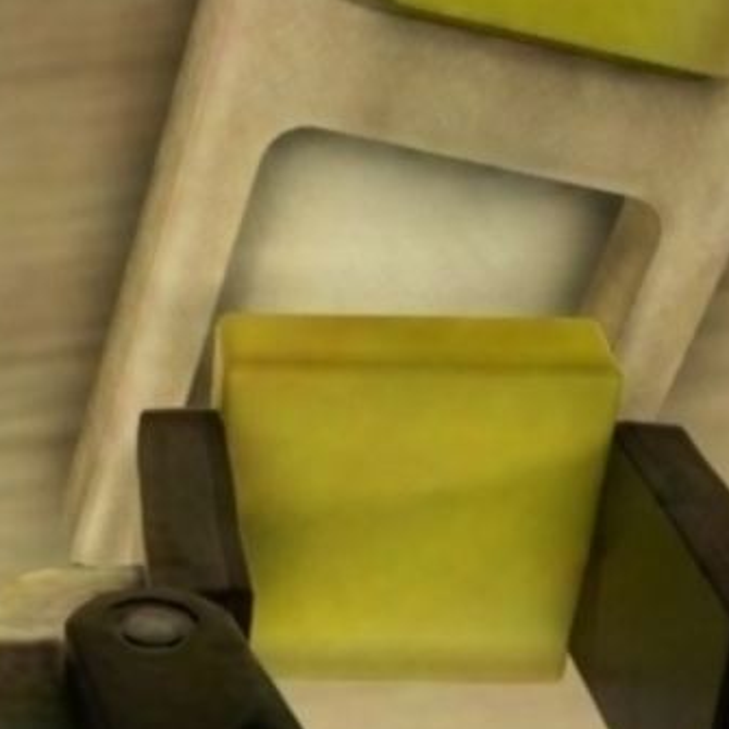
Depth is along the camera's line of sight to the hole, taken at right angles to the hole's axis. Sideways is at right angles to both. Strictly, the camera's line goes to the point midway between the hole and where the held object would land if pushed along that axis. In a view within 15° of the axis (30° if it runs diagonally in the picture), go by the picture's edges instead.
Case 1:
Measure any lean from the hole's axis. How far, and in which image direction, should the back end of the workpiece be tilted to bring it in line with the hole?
2° to the right
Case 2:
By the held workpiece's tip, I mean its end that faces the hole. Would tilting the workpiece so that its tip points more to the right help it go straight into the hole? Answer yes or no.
no
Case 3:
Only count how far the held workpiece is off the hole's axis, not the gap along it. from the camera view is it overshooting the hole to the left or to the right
to the left
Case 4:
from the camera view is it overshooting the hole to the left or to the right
to the left
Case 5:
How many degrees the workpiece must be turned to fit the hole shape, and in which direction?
12° clockwise
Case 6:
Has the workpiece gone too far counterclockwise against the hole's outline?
Yes
